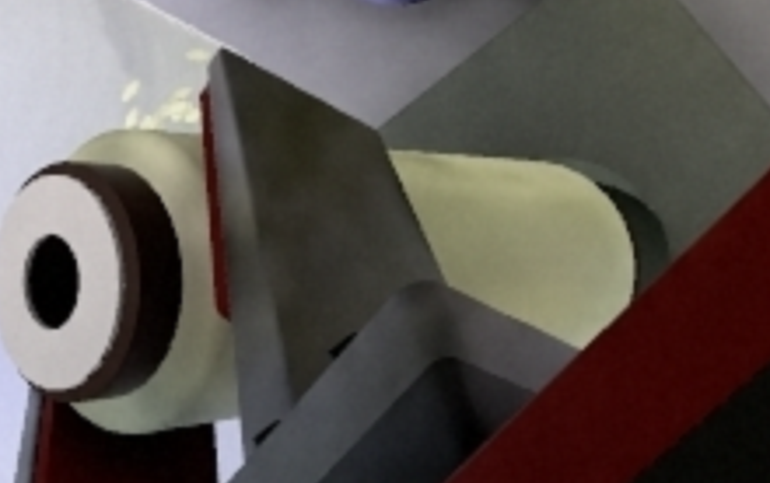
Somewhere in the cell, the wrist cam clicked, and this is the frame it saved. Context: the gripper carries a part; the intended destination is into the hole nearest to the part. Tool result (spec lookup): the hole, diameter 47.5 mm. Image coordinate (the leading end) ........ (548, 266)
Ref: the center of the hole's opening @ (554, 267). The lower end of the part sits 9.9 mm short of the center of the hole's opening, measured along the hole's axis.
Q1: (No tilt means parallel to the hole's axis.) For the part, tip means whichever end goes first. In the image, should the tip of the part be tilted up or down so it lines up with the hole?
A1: down
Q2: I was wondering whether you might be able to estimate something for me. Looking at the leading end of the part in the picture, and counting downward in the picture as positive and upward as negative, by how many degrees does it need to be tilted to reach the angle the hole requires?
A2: +4°
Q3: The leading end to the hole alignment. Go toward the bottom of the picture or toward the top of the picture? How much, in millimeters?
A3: 0.5 mm up
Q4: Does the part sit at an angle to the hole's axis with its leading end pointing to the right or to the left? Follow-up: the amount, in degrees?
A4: 17 deg right
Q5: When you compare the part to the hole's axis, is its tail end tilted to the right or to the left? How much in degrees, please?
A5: 17 deg left
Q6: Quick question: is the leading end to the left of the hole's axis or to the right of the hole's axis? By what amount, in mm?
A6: 0.4 mm right
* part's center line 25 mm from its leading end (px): (486, 268)
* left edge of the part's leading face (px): (466, 268)
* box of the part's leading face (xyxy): [466, 171, 640, 361]
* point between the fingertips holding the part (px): (205, 229)
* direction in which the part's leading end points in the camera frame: [0.63, 0.03, 0.77]
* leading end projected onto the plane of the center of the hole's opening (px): (556, 269)
